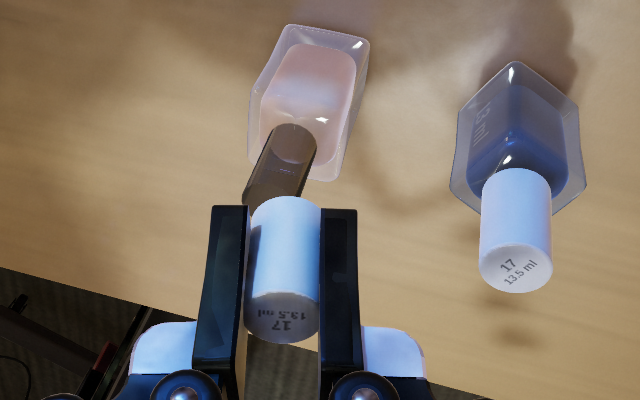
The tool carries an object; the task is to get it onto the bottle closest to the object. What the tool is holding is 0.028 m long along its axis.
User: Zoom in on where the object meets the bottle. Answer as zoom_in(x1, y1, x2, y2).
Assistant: zoom_in(170, 160, 400, 390)
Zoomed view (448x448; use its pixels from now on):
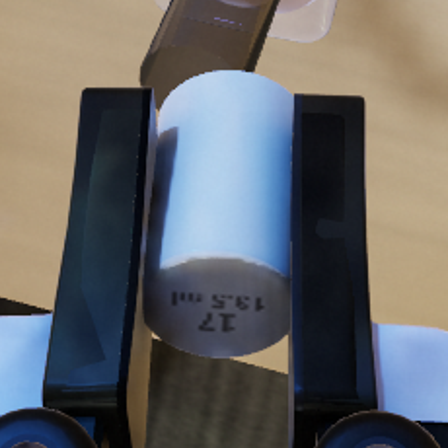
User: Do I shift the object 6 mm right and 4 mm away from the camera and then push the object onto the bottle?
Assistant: No. That move goes the wrong way. Swing the object's back end 10° left and 4° away from the camera, pivoting on its leading end. Shift the object 6 mm left and 4 mm away from the camera. Then push it straight on.
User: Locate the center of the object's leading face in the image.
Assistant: (232, 126)
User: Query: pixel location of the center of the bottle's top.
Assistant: (191, 87)
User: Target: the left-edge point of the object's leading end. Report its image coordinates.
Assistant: (160, 108)
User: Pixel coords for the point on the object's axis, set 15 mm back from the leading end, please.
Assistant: (225, 219)
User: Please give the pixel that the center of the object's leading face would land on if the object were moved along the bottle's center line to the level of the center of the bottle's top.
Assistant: (248, 81)
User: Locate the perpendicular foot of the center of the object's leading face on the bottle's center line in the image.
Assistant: (173, 131)
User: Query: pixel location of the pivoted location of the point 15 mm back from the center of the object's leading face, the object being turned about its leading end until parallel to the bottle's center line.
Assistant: (199, 218)
